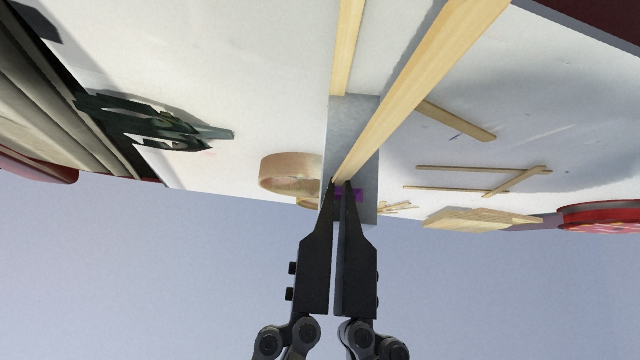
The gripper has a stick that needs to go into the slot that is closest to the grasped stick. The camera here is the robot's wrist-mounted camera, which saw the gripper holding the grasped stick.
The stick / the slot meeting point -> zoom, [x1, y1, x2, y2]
[290, 140, 390, 240]
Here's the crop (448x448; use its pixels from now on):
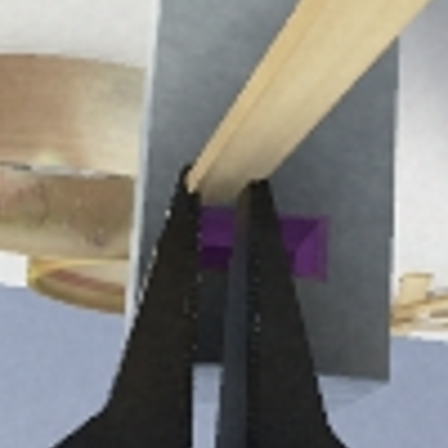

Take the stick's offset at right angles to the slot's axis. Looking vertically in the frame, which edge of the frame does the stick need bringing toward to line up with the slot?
The bottom edge

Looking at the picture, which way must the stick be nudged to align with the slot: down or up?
Down

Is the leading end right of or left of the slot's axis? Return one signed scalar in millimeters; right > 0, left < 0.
-5.9

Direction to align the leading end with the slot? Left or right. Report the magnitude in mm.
Right, 5.9 mm

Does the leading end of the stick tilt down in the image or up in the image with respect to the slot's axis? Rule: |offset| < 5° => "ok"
ok

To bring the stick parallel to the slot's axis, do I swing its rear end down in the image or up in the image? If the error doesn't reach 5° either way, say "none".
none

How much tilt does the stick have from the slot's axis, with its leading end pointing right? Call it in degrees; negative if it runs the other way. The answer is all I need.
-4

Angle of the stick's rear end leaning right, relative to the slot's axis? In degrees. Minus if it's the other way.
+4

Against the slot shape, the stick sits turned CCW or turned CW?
CCW

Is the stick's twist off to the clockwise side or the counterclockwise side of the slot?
counterclockwise

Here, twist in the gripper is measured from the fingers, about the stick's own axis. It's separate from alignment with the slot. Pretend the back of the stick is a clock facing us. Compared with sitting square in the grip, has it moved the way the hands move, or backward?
It has moved backward, 21°.

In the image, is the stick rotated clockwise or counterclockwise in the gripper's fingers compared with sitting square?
counterclockwise
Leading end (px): [212, 196]
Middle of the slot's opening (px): [259, 242]
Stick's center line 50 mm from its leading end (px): [323, 53]
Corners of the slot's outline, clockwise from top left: [203, 210], [319, 221], [316, 275], [199, 264]
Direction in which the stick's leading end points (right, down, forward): [-0.11, 0.22, 0.97]

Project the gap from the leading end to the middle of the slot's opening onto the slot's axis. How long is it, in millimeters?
Unclear from nearly end-on: about 0 to 8 mm. A side view would help.
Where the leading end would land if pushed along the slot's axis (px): [207, 208]
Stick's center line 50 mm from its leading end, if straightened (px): [279, 26]
